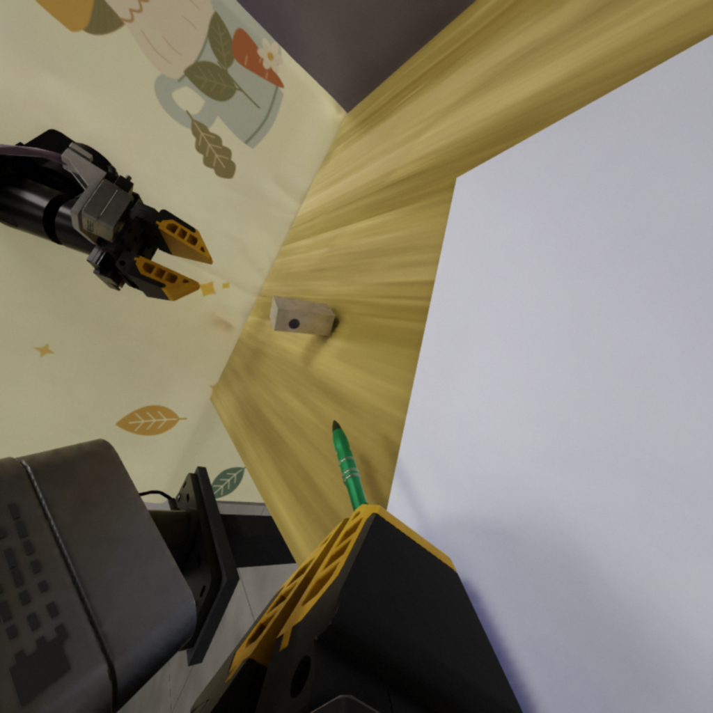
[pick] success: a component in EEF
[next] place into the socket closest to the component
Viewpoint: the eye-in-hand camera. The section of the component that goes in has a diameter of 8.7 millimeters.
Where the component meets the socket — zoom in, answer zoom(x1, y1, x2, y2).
zoom(210, 240, 420, 450)
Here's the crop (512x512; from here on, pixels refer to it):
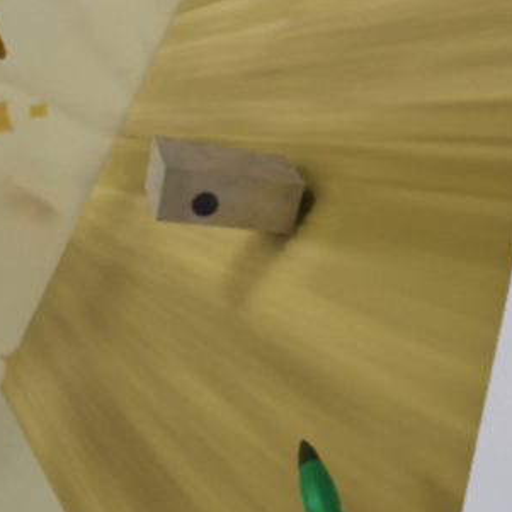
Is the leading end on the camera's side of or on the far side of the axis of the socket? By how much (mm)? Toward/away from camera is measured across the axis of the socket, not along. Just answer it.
4.9 mm to the far side
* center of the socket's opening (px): [205, 204]
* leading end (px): [303, 441]
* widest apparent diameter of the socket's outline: 28 px
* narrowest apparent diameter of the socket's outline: 24 px
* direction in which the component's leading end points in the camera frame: [-0.29, -0.57, 0.77]
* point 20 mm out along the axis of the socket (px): [215, 229]
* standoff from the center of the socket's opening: 122.7 mm
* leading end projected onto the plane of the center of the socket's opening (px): [207, 215]
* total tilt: 5°
